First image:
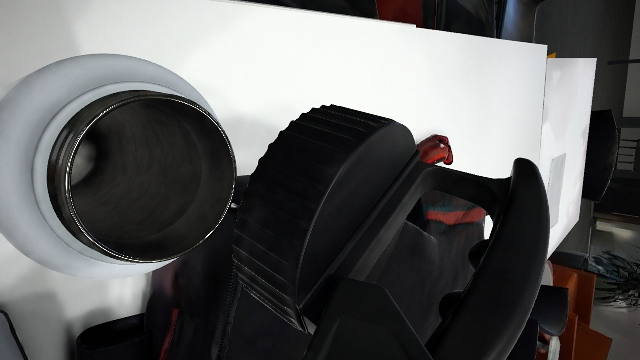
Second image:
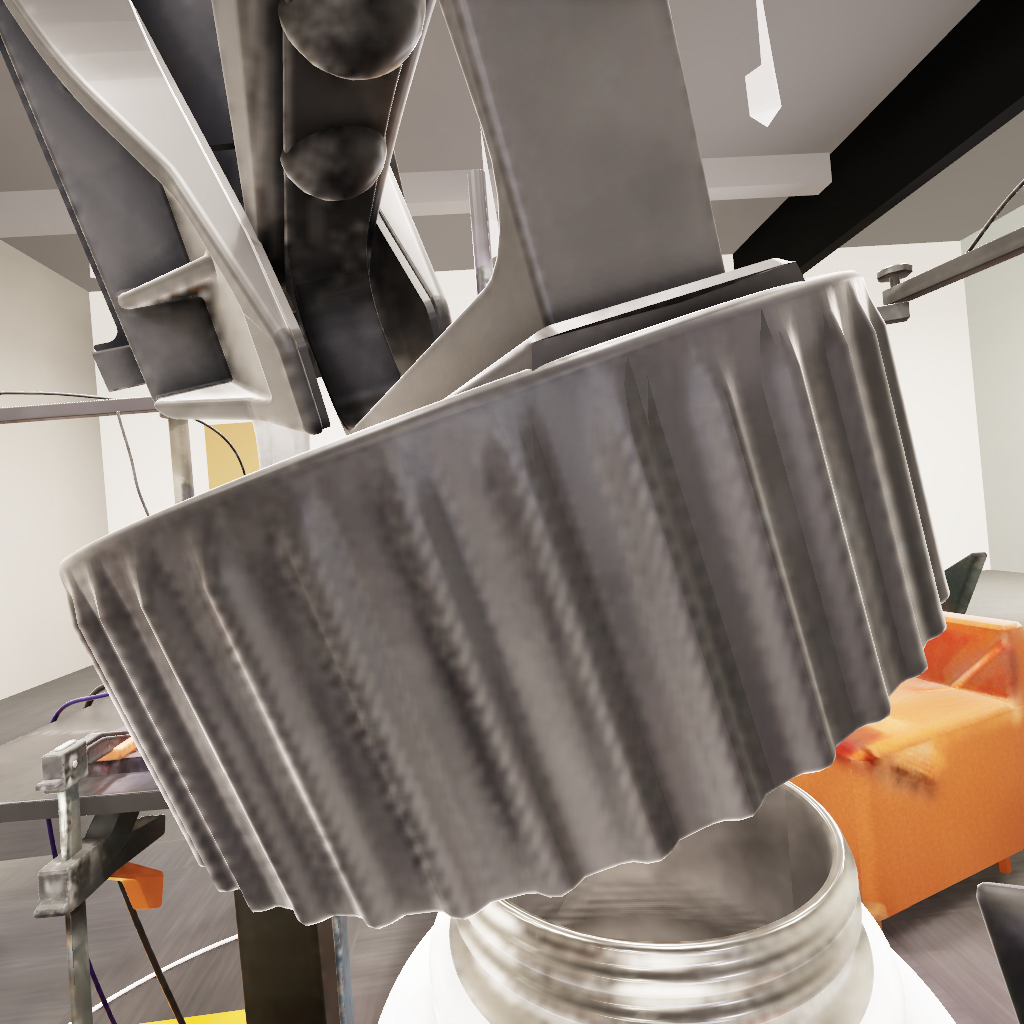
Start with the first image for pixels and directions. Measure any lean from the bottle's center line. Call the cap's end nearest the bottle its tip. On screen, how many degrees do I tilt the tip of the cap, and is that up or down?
9°, down

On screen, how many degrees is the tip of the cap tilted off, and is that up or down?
9°, up

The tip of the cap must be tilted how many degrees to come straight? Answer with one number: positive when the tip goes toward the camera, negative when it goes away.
-15°

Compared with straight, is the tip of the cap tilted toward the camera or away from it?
The tip is tilted 15° toward the camera.

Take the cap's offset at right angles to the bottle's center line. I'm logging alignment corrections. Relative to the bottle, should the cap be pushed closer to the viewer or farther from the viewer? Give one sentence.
It should be pushed closer to the viewer.
